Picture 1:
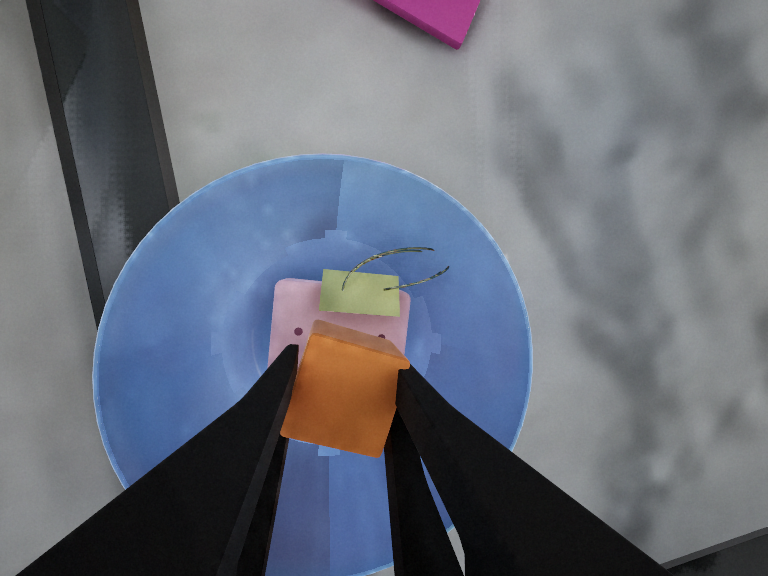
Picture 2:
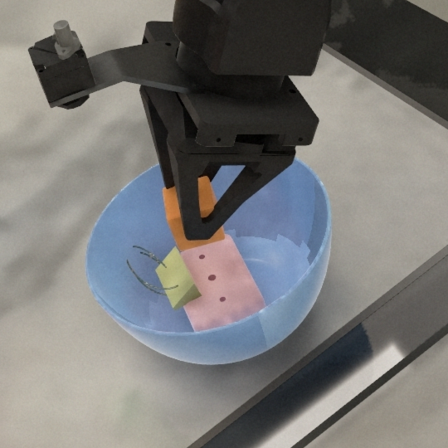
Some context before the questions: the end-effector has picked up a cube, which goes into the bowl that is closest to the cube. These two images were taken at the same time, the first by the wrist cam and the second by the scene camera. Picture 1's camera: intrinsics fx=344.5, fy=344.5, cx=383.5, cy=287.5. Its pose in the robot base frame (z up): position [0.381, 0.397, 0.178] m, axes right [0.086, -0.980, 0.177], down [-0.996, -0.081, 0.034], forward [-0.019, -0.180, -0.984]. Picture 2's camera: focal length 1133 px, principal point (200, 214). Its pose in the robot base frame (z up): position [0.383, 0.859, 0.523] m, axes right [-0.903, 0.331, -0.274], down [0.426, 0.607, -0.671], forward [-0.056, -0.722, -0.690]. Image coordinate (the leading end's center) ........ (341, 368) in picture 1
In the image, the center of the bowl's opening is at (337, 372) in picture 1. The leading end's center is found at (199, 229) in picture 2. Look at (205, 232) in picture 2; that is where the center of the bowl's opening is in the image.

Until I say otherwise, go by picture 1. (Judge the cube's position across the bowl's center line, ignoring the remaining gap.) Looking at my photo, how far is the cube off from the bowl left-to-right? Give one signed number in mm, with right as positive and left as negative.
+1.8 mm
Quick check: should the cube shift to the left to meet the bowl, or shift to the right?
It should shift to the left.
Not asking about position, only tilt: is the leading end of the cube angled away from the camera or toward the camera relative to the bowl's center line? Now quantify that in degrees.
1° toward
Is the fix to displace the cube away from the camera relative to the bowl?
Yes
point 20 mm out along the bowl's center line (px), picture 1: (340, 392)
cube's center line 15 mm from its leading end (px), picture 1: (344, 382)
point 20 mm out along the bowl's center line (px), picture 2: (195, 208)
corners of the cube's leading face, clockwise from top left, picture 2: (174, 219), (219, 207), (226, 240), (179, 253)
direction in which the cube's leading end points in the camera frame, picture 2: [0.25, 0.67, 0.69]
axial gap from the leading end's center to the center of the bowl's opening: 2.1 mm
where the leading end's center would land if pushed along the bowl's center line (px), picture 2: (200, 232)
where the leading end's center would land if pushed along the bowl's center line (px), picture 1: (341, 366)
